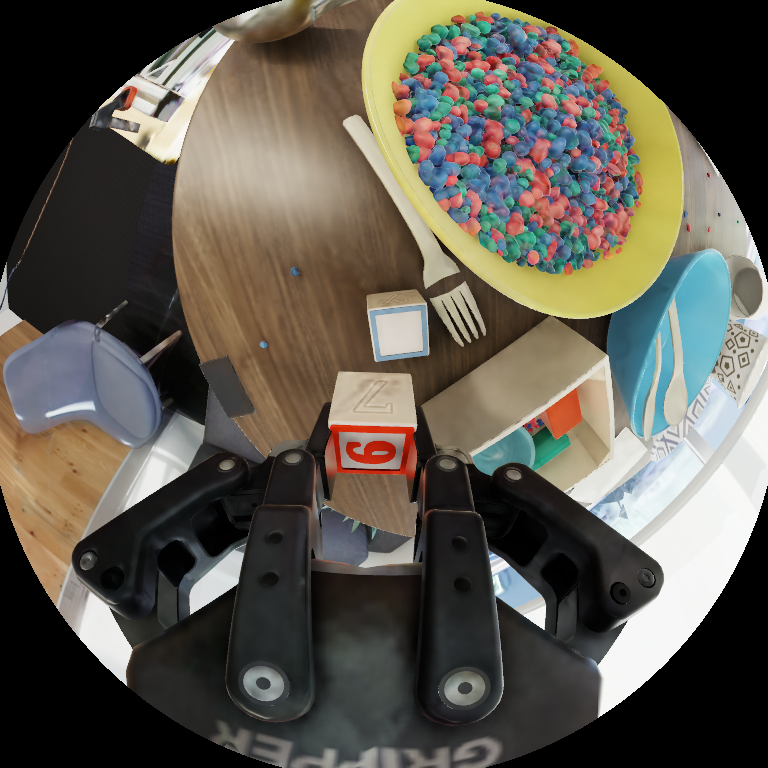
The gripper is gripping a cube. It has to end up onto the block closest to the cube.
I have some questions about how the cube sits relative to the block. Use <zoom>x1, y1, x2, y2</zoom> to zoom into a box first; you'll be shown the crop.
<zoom>240, 260, 510, 530</zoom>
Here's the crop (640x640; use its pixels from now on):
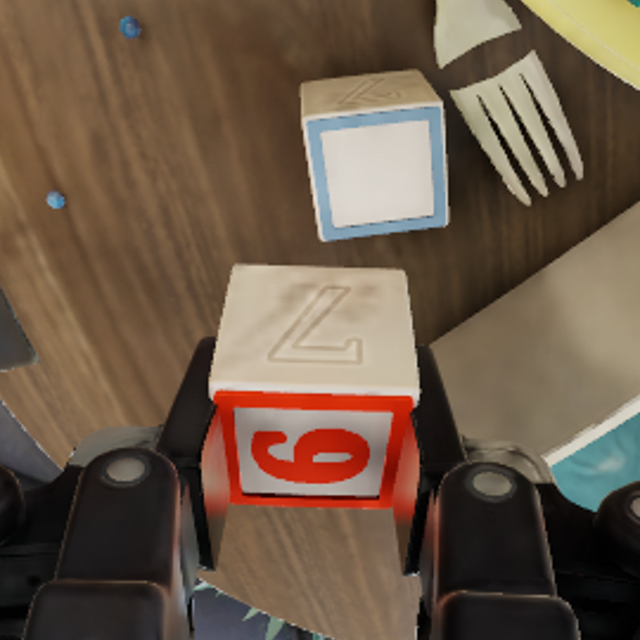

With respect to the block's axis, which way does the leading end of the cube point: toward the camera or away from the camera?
Toward

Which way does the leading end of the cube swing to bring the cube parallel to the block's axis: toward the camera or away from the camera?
Away

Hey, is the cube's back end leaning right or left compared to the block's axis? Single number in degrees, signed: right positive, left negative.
-5

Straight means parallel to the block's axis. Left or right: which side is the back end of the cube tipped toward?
Left

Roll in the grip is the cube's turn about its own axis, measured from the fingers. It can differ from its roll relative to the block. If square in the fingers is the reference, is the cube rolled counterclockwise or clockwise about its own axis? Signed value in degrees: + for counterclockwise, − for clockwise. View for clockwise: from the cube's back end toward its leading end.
0

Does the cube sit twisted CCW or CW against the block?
It sits twisted 9° CW.

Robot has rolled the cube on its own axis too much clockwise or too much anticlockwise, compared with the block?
clockwise

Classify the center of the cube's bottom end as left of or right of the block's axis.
Left

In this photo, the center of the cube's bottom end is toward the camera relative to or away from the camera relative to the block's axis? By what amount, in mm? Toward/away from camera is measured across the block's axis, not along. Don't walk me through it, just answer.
Away, 15 mm

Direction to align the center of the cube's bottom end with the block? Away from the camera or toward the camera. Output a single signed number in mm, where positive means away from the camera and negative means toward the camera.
-15

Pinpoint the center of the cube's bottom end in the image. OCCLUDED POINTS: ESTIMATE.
(316, 329)

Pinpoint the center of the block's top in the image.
(380, 176)

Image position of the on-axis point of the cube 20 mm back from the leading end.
(313, 409)

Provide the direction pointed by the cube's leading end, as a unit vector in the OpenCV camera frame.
[-0.01, -0.62, 0.78]

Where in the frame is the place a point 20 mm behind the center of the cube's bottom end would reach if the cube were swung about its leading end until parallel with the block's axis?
(322, 401)

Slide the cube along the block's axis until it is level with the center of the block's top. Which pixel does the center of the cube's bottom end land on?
(310, 252)
